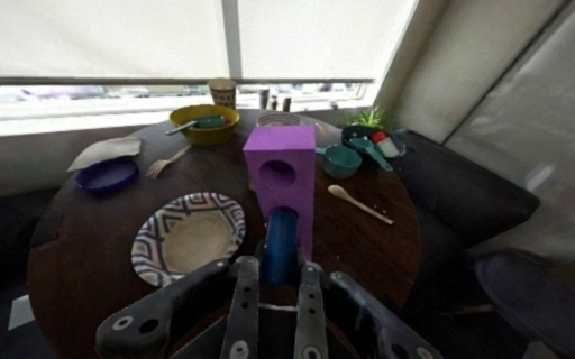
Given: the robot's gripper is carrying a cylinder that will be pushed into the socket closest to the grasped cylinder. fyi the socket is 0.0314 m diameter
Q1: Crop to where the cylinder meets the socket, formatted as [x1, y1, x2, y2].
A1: [210, 180, 350, 320]
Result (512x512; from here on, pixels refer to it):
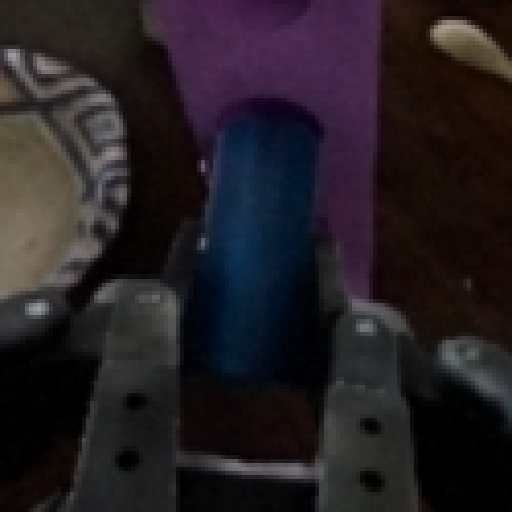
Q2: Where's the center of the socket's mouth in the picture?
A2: [269, 131]
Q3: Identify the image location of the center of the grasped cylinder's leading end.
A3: [270, 139]
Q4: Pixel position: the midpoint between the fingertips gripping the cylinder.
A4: [254, 258]
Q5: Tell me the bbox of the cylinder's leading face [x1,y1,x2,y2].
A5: [219, 114, 320, 160]
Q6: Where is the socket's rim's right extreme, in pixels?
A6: [323, 138]
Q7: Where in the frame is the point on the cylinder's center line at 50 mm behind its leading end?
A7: [246, 335]
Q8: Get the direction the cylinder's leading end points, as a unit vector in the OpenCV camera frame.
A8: [0.10, -0.78, 0.62]
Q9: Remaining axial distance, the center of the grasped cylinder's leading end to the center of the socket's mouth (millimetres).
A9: 3.0 mm
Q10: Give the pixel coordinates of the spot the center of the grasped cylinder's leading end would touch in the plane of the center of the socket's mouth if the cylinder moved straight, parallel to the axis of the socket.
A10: [271, 130]
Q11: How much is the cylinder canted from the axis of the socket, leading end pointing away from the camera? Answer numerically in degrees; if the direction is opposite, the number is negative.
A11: -8.6
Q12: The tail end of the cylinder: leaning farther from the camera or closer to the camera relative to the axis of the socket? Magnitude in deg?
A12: farther, 8.6°
